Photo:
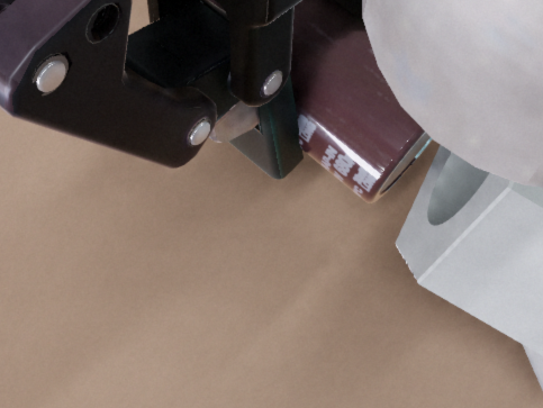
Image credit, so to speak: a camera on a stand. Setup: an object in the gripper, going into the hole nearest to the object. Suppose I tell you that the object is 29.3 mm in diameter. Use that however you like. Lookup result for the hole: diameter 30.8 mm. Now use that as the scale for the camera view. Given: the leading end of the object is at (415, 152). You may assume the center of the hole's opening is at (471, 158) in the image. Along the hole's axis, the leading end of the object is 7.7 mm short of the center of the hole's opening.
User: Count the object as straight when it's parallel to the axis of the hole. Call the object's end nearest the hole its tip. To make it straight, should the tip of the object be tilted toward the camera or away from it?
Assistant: The tip should be tilted 18° away from the camera.
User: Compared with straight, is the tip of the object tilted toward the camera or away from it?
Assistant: The tip is tilted 18° toward the camera.
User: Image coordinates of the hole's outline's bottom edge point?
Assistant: (430, 223)
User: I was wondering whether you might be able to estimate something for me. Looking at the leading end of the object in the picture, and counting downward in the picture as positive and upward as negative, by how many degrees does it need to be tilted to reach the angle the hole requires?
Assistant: -8°
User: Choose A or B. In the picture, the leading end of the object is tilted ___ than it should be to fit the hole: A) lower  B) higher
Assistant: A
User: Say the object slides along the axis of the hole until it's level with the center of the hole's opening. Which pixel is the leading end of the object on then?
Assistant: (445, 170)
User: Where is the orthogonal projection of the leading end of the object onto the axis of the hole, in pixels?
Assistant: (439, 139)
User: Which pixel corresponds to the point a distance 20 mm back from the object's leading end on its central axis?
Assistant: (342, 94)
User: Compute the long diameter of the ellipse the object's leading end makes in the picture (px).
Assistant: 140
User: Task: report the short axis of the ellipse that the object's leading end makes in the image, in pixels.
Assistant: 12
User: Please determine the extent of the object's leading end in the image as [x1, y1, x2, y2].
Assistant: [370, 97, 460, 205]
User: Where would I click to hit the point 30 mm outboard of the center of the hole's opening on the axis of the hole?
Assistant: (343, 83)
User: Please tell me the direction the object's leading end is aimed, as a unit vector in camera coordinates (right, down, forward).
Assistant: [0.74, 0.63, -0.21]
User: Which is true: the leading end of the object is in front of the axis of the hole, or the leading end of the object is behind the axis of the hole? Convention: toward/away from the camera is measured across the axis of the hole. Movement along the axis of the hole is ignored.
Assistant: behind
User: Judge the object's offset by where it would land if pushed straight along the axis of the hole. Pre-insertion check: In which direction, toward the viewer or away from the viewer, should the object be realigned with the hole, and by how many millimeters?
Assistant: Toward the viewer, 12 mm
